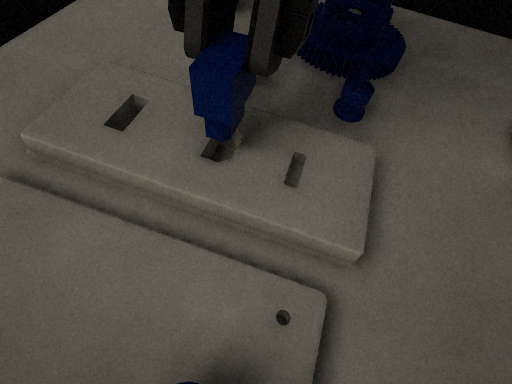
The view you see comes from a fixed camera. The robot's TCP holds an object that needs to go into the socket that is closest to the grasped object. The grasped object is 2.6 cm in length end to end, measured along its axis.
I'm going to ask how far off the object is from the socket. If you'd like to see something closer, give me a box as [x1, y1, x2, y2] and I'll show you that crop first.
[140, 20, 300, 180]
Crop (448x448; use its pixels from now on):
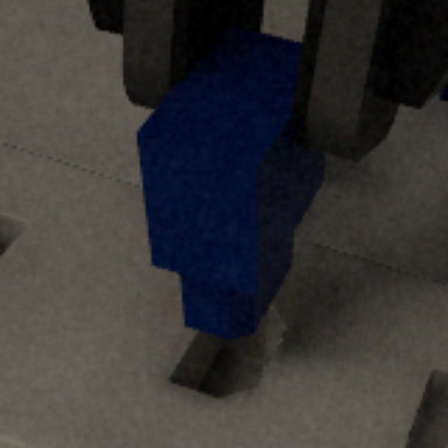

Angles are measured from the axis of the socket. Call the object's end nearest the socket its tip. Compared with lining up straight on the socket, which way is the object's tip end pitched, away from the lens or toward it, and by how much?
Away from the lens, 2°

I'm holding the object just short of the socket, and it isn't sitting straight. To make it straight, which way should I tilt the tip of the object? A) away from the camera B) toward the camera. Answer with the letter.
B

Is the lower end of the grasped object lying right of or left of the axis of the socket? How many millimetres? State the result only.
Right, 0.5 mm

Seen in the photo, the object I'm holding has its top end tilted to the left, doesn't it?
Yes

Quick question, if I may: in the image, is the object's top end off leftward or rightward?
It is off 4° leftward.
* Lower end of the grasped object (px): (243, 289)
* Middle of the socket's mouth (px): (234, 343)
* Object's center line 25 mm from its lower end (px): (240, 100)
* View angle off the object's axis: 47°
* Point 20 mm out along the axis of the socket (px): (245, 214)
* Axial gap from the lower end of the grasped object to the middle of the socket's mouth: 8.7 mm
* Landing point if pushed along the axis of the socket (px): (238, 341)
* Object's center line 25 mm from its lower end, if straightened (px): (260, 97)
